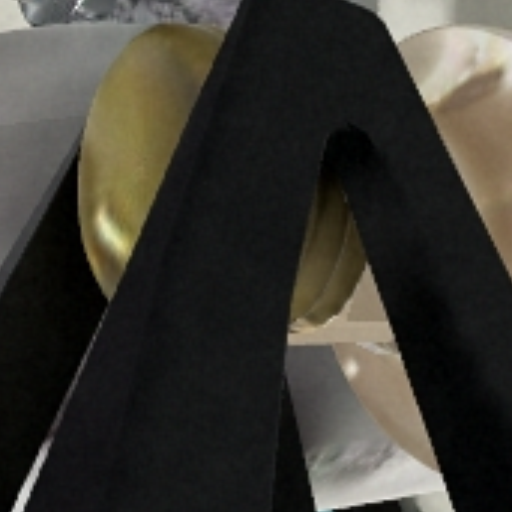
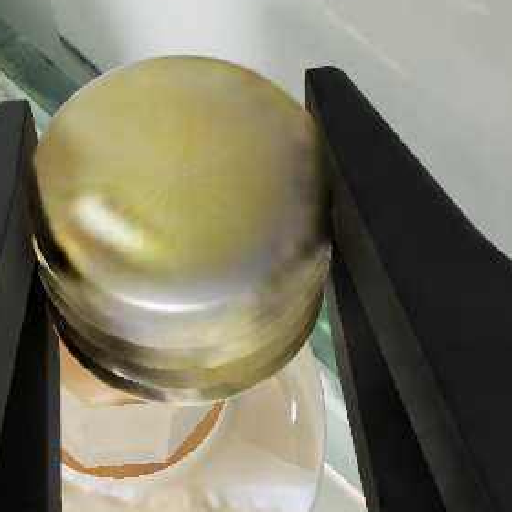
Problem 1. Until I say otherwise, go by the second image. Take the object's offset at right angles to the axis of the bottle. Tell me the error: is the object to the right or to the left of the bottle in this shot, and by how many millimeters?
To the right, 6 millimeters

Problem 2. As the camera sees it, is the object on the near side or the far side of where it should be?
the far side

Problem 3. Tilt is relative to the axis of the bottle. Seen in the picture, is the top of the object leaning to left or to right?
left
